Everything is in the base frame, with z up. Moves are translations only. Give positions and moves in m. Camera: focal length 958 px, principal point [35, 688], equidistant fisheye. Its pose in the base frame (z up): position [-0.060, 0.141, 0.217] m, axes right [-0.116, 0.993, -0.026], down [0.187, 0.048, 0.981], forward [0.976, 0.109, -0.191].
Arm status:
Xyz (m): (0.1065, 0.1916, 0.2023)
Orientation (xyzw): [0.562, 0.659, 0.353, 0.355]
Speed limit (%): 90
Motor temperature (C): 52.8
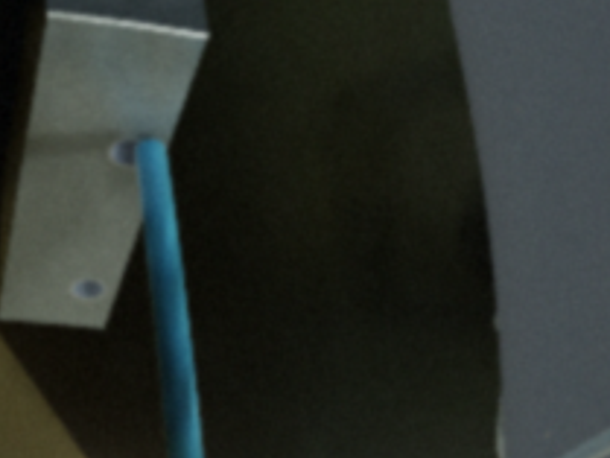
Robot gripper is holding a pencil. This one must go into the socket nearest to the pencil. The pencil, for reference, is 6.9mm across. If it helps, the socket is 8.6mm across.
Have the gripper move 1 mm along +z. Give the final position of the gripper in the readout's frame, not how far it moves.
(0.1065, 0.1916, 0.2033)
